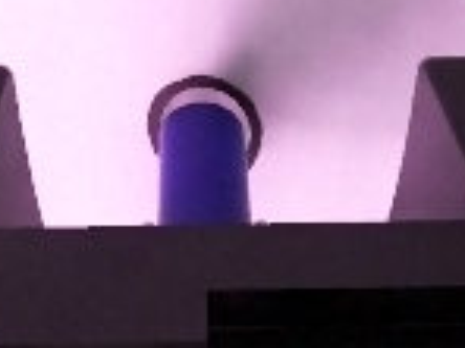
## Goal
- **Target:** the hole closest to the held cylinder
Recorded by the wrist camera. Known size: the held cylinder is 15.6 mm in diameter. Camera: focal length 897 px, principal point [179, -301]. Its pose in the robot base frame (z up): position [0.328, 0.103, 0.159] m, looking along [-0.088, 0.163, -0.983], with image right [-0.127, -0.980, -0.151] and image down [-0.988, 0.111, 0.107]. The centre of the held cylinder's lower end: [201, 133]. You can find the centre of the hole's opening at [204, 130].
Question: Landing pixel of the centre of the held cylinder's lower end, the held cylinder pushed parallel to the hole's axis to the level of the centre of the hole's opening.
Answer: [204, 121]

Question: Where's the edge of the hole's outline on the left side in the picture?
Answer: [160, 118]

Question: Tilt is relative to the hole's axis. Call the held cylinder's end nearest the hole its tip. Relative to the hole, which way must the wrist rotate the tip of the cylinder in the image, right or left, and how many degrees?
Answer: Right, 11 degrees

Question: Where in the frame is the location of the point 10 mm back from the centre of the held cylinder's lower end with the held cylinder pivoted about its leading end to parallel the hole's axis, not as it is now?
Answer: [194, 167]

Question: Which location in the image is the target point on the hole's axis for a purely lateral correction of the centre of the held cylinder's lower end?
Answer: [202, 143]

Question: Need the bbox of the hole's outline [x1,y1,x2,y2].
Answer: [160, 87, 250, 173]

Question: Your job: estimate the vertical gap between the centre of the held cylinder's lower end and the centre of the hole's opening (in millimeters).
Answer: 4.1 mm

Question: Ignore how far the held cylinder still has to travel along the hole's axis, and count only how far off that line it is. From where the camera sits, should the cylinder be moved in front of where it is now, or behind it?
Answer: behind

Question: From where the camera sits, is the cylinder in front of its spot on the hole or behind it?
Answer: in front

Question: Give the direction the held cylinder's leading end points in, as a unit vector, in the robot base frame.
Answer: [0.24, 0.12, -0.96]

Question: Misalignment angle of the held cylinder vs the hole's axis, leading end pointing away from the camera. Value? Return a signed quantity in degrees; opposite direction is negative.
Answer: -11

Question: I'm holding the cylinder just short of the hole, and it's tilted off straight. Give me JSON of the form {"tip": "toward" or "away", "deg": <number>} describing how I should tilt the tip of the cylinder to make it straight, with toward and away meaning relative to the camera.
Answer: {"tip": "away", "deg": 11}

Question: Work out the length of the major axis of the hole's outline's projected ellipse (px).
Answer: 92 px

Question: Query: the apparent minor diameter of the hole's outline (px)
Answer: 83 px

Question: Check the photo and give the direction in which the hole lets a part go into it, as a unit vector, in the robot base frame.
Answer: [0.00, 0.00, -1.00]

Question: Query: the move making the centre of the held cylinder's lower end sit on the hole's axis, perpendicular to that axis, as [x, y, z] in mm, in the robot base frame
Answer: [-1.9, 0.1, 0.0]

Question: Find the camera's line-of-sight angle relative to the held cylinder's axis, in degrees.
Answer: 45°
